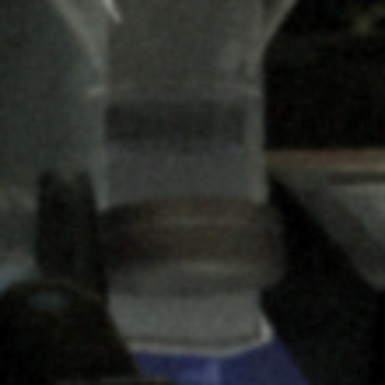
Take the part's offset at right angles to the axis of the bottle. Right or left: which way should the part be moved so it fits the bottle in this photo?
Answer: left
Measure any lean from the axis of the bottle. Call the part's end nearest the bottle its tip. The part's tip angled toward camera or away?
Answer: away
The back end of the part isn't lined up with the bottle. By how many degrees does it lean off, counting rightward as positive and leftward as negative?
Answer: +3°
